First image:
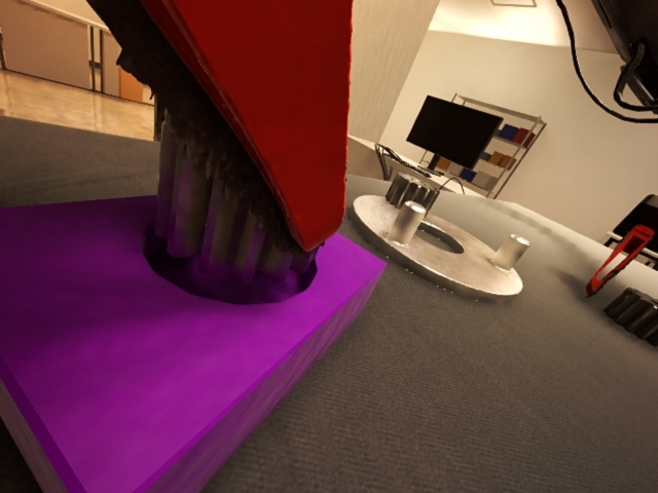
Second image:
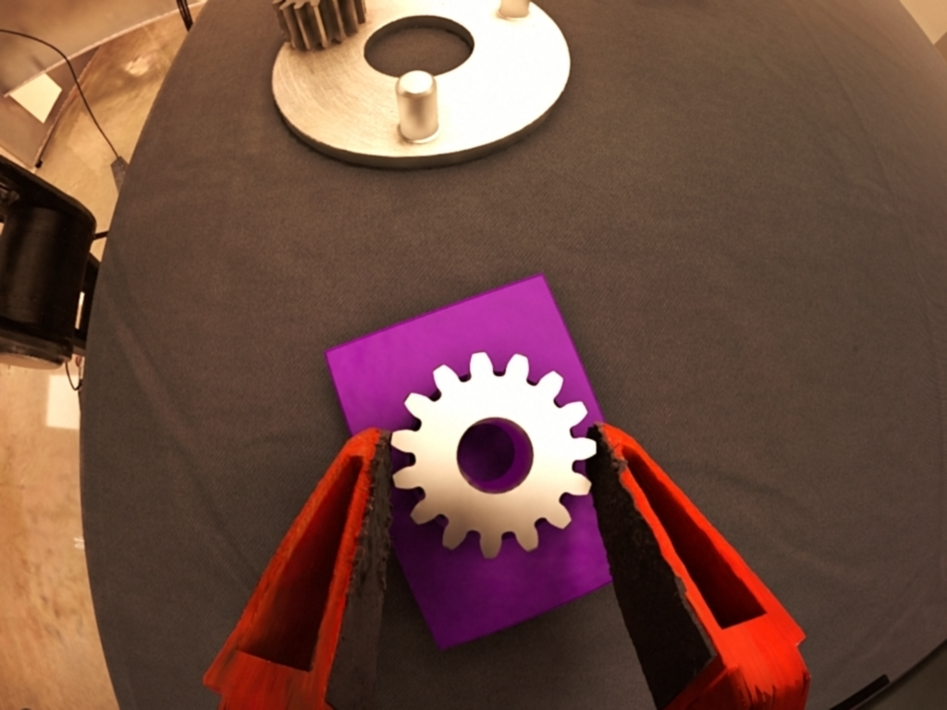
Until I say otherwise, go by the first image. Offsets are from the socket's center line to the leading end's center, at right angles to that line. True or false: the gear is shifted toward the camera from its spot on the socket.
False
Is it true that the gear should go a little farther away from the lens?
No
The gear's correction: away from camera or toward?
Toward the camera.
